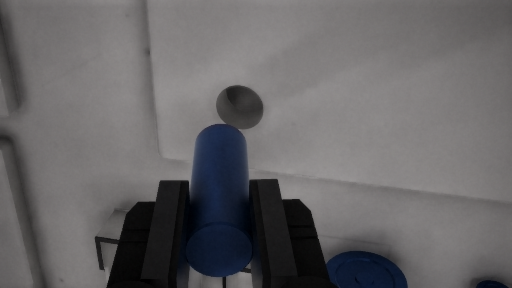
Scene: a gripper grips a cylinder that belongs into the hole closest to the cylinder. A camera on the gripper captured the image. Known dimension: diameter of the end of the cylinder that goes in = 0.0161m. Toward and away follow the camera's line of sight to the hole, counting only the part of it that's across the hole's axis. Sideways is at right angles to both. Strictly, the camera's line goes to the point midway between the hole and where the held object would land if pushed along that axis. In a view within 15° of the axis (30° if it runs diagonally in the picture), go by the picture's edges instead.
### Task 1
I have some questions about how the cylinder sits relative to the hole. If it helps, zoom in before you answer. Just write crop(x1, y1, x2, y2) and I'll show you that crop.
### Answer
crop(40, 18, 310, 288)
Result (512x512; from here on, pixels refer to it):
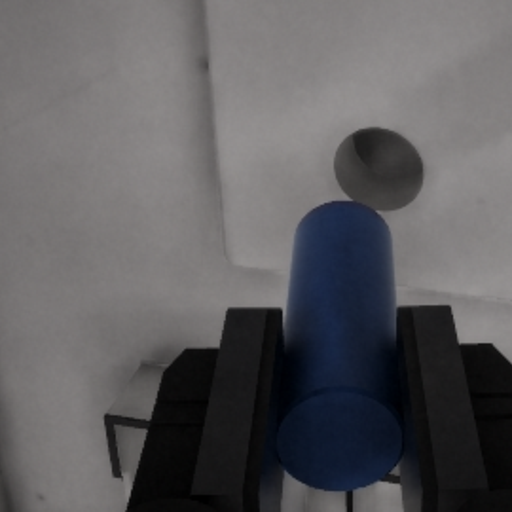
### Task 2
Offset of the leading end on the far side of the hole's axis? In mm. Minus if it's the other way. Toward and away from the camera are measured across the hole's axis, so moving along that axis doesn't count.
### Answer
0
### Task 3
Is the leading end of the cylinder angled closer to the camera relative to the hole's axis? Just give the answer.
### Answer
No
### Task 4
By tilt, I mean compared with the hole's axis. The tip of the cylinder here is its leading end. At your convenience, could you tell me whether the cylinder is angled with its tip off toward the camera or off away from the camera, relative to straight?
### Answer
Away
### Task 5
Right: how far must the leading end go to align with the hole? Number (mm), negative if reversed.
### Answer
0
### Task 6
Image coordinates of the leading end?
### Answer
[343, 243]
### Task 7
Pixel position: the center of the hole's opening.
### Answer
[378, 170]
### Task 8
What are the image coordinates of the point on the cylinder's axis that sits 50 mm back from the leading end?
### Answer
[344, 439]
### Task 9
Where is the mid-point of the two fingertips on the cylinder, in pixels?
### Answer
[339, 397]
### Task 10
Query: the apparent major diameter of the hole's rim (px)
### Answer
92 px
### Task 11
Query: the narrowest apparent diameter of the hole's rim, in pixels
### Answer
79 px
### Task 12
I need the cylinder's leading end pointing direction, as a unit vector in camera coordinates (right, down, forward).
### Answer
[-0.06, -0.47, 0.88]
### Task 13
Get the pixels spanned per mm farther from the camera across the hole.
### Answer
4.8
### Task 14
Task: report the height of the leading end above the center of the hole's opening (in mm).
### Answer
27 mm
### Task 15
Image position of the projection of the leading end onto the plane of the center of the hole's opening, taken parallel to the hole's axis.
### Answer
[380, 172]
